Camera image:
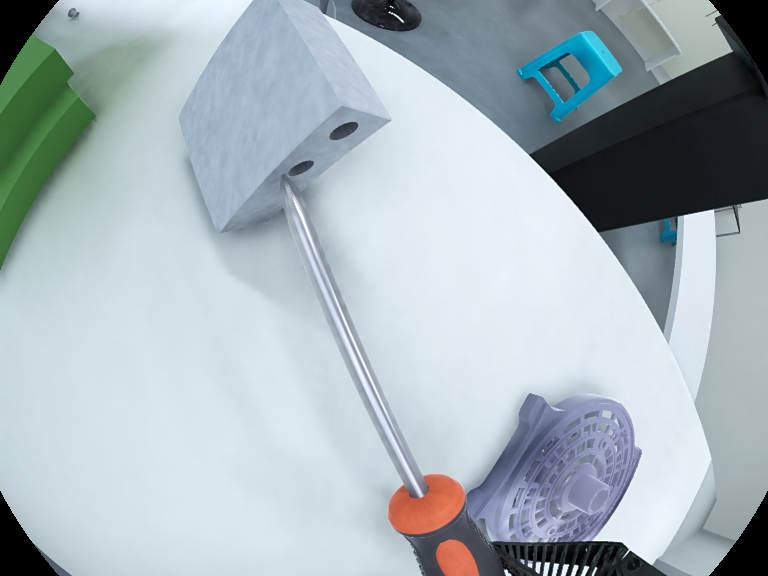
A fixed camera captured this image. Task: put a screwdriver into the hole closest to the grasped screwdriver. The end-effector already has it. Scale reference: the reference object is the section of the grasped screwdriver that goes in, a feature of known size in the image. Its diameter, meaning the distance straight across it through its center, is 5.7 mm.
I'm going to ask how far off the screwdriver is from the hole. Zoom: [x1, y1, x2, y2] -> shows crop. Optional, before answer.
[180, 120, 360, 300]
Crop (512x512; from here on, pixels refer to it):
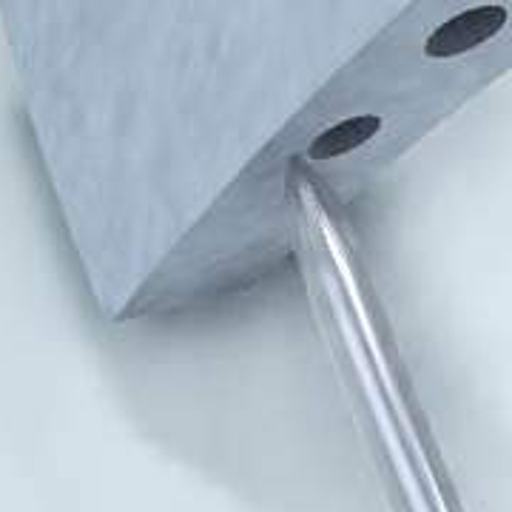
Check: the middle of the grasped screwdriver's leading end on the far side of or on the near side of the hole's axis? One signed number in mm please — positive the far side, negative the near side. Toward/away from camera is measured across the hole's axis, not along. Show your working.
Leading end at x=293, y=157, hole at x=344, y=137
Gap along the axis ≈ 0.7 mm
Pushed straight in, it lands at x=291, y=151
Its miss has a component of 11.3 px to the near side
Scale that way ≈ 4.04 px/mm
Offset = 11.3 / 4.04 = 2.8 mm
Final answer: -2.8
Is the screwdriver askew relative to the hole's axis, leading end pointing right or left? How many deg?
right, 5°
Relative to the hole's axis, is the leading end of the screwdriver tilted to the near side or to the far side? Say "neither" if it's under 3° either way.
far side
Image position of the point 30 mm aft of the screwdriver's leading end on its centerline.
x=410, y=469
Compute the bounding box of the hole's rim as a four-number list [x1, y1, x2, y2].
[307, 114, 381, 159]
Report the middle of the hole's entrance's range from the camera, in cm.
8.2 cm
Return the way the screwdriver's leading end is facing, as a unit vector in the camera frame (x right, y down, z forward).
[-0.38, -0.92, -0.01]
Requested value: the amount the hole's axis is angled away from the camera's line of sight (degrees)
68°
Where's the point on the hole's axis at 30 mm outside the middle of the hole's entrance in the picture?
x=486, y=424
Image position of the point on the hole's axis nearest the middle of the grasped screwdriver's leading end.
x=347, y=143
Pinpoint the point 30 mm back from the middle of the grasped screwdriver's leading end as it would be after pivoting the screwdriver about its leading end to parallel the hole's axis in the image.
x=439, y=457
